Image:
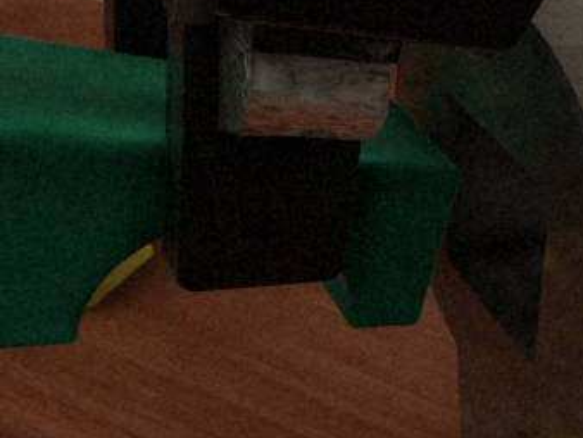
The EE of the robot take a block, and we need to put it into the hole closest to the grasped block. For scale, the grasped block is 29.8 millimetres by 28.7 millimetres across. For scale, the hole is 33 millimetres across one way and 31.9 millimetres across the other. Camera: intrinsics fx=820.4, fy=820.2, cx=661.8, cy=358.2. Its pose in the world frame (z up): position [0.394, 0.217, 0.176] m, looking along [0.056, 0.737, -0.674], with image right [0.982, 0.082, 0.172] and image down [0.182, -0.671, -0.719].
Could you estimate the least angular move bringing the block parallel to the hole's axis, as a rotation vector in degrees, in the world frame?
[11, -13, 0]

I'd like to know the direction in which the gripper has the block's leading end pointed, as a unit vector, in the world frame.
[0.73, 0.62, -0.29]
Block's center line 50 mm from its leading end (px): x=46, y=191
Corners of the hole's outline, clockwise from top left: x=445, y=89, x=550, y=195, x=533, y=367, x=446, y=258
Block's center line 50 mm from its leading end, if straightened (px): x=62, y=283
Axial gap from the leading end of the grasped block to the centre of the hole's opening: 6 mm

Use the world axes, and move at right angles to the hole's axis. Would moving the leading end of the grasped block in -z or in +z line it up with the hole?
+z
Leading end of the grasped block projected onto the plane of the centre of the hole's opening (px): x=439, y=201
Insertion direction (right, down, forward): [0.79, -0.30, 0.53]
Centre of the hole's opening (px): x=490, y=231

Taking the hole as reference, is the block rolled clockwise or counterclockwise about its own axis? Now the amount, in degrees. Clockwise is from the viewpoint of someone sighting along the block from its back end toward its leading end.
Counterclockwise, 1 degree

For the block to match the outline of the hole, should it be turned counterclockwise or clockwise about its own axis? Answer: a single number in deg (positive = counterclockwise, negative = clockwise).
-1

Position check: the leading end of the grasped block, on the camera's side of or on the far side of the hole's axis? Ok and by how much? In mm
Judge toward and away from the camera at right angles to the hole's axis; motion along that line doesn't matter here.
Far side, 19 mm

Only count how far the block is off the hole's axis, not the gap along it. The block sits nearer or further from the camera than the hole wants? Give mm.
Further, 19 mm.
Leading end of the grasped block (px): x=404, y=209

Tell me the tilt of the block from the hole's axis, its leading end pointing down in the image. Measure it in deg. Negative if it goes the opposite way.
+13

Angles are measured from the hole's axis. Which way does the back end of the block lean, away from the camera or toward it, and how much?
Toward the camera, 10 degrees.
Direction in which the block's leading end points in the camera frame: [0.71, -0.08, 0.70]

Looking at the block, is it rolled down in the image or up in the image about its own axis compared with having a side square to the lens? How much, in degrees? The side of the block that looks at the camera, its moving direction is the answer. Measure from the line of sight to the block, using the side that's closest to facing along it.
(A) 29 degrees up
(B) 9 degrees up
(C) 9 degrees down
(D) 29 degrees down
D
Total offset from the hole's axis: 20 mm
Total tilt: 17 degrees
